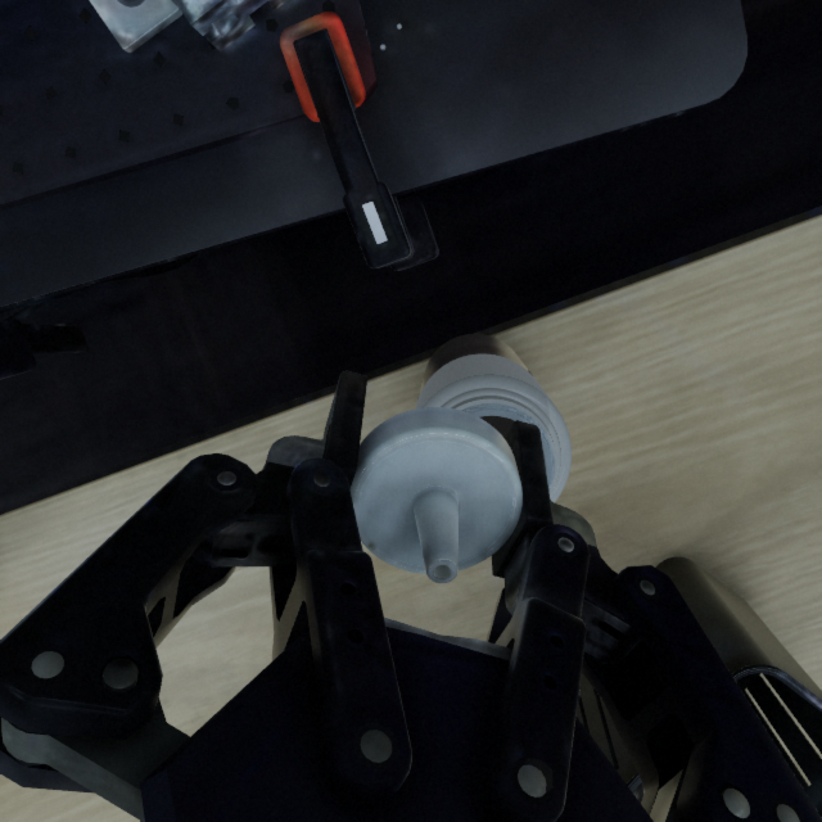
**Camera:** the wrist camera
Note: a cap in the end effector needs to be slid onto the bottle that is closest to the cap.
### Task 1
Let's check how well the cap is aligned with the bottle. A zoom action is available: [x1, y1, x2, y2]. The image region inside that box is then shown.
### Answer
[150, 330, 590, 770]
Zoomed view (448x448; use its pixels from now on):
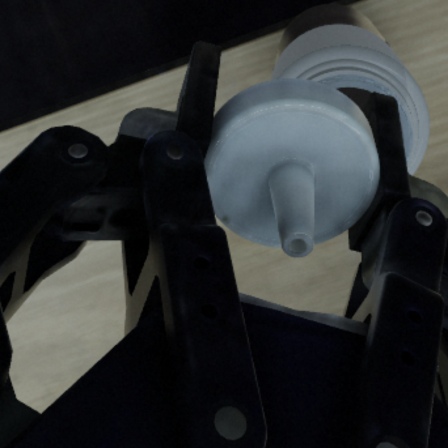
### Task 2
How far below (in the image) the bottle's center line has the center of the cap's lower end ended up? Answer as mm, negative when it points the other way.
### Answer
-5.0
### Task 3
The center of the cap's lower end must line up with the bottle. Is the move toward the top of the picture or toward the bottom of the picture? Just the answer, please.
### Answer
Down
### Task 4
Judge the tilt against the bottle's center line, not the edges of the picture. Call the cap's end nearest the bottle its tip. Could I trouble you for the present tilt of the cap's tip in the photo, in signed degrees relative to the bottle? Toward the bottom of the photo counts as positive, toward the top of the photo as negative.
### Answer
-16°
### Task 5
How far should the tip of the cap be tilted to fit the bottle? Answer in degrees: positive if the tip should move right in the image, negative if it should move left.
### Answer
+5°
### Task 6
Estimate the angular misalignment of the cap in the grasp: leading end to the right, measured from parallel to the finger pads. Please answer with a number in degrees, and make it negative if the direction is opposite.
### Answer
0
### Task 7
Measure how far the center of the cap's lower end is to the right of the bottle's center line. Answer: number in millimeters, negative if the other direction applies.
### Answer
-15.3
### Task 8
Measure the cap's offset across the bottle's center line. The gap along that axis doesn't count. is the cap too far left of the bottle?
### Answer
yes
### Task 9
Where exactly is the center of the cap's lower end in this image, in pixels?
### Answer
(288, 153)
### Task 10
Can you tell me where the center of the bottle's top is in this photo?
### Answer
(347, 141)
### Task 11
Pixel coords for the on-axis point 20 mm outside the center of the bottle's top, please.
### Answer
(351, 163)
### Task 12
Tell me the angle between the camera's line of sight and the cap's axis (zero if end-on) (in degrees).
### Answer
32°
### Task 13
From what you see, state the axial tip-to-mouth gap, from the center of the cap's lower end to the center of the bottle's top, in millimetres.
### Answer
29.6 mm
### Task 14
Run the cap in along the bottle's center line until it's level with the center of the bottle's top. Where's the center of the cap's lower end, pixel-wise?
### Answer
(291, 122)
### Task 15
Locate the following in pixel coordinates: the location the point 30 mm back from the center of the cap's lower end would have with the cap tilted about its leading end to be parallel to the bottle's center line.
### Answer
(284, 197)
